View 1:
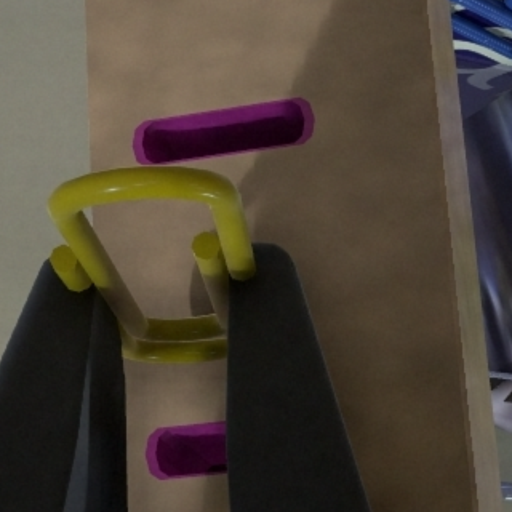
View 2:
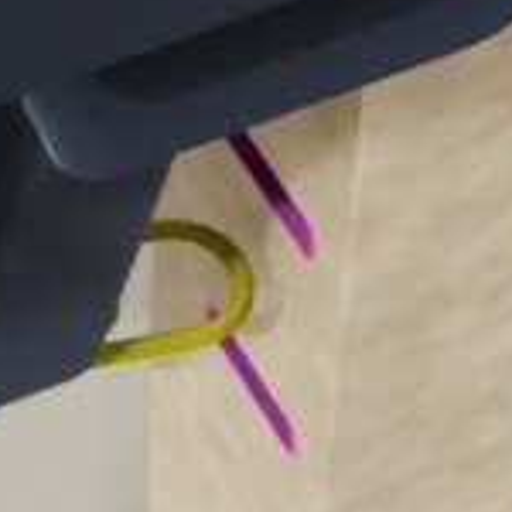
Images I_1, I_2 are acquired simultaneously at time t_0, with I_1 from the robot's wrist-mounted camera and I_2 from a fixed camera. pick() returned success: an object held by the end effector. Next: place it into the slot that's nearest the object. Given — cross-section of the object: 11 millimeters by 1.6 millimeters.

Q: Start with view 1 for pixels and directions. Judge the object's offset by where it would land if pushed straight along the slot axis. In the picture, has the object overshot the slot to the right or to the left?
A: It has overshot to the left.
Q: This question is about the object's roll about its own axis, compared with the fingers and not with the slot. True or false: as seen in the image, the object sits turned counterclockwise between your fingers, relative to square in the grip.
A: True
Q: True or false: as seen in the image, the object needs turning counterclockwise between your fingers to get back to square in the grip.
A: False
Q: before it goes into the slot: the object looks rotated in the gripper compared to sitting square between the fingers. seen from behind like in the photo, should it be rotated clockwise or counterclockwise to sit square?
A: clockwise
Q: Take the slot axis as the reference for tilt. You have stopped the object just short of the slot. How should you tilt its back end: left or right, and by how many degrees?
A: Left, 10°
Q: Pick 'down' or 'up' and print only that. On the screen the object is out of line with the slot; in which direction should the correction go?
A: down
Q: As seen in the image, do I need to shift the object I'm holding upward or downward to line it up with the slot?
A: downward
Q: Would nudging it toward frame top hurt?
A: Yes
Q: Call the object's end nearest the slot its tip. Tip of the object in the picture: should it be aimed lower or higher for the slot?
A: lower
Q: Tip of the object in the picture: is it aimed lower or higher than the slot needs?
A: higher
